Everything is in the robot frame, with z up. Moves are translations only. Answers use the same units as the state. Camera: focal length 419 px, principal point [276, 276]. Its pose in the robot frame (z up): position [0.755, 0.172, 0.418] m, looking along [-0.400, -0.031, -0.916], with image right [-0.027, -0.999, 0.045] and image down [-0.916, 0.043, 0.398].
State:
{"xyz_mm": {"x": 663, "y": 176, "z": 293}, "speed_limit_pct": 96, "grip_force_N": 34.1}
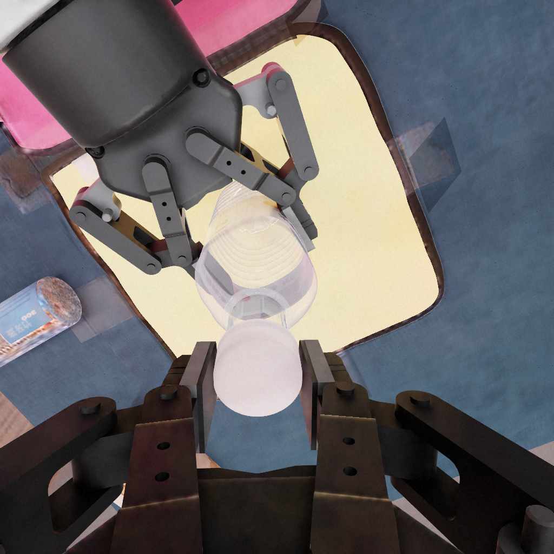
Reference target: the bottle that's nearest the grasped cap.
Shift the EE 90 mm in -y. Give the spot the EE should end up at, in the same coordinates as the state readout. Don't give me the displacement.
{"x": 663, "y": 86, "z": 293}
